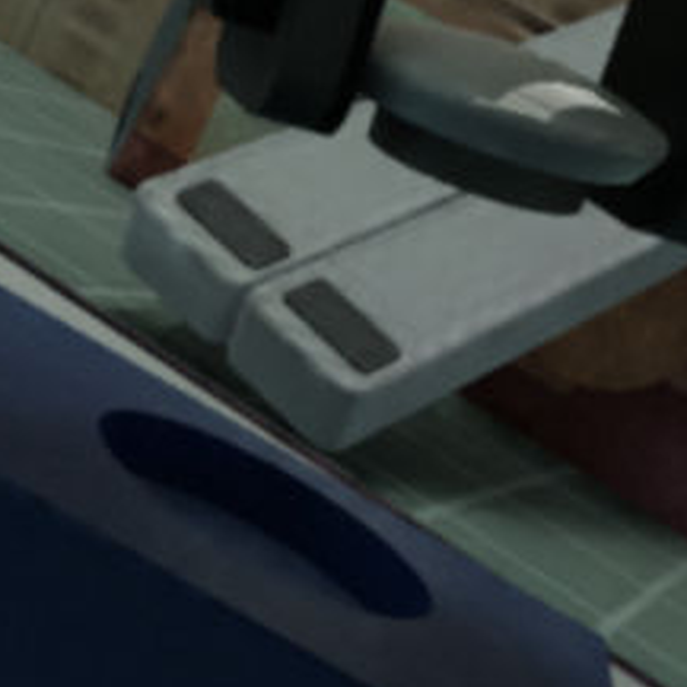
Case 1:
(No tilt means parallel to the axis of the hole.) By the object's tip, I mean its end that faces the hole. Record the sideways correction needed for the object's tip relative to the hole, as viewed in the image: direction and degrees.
Left, 11°

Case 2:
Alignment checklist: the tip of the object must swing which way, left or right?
left

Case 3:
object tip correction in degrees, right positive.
-11

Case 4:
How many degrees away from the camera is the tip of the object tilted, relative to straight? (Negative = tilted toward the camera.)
7°

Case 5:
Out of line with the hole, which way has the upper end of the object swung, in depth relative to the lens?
Toward the lens

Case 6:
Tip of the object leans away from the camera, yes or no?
Yes
